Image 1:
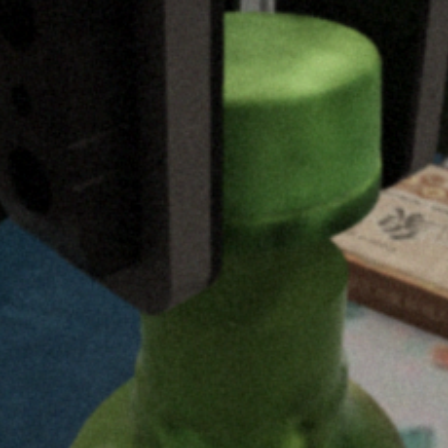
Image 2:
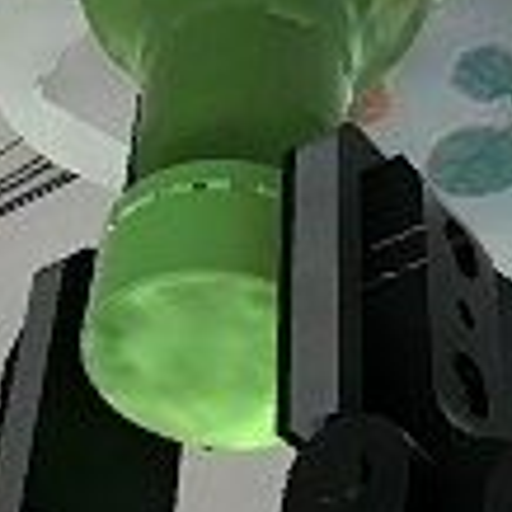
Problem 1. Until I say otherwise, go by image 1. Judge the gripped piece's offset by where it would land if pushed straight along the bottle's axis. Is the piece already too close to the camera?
Yes

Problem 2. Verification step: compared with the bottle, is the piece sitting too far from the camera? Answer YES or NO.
NO

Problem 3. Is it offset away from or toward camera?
Toward

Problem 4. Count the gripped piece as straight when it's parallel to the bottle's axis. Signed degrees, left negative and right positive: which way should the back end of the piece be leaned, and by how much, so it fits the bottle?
+2°

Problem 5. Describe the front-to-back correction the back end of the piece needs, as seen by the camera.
Leaning toward the camera
